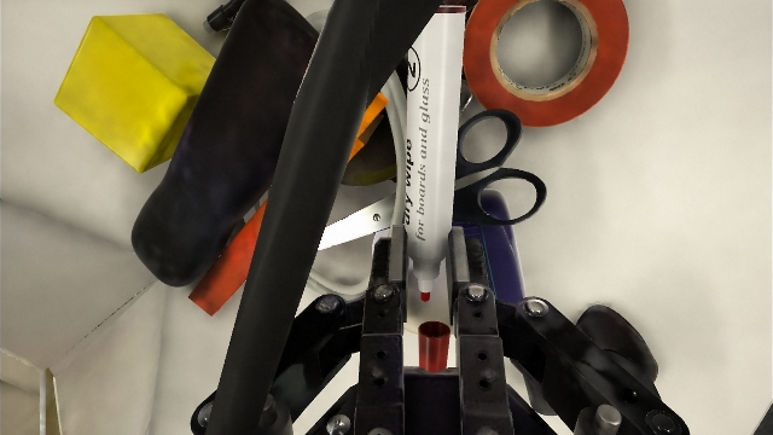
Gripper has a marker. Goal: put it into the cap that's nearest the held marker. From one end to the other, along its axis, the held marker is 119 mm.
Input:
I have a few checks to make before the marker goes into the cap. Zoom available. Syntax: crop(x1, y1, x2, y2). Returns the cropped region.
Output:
crop(330, 200, 510, 380)
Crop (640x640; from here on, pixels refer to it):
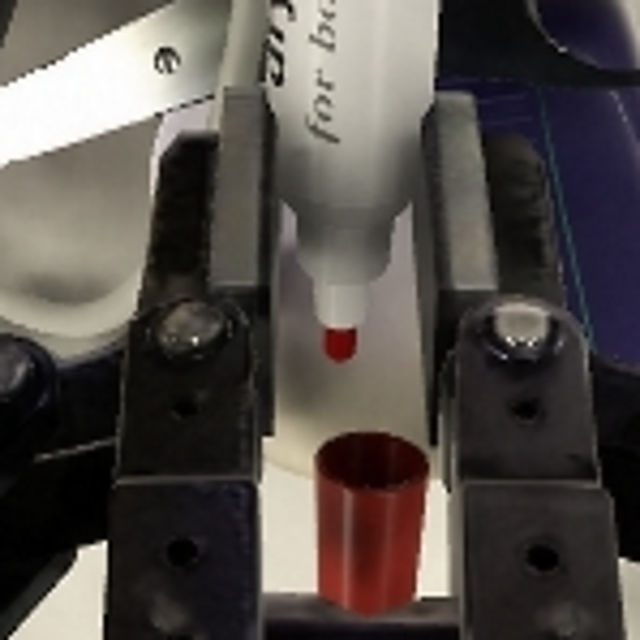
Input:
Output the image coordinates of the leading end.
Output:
x=339, y=357
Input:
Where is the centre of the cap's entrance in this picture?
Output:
x=372, y=460
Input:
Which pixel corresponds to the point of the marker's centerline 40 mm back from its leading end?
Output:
x=351, y=65
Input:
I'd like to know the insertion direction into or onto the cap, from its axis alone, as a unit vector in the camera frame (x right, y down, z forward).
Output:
[-0.01, 0.95, 0.32]
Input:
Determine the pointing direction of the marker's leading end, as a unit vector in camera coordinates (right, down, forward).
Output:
[0.00, 0.90, 0.43]
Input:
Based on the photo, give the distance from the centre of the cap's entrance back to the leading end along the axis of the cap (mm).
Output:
17 mm
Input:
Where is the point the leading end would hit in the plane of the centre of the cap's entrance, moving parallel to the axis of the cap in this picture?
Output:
x=335, y=474
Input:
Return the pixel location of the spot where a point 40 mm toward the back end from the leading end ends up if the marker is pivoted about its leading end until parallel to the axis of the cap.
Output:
x=350, y=49
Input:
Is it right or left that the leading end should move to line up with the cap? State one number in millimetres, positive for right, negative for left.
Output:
5
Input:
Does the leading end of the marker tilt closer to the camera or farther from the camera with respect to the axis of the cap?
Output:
farther
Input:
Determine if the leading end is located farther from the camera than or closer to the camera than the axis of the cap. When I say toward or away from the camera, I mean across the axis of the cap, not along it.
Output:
closer
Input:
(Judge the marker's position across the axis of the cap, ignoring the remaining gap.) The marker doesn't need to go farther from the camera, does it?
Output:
Yes, it does.
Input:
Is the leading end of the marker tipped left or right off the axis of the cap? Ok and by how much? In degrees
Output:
left, 0.4°
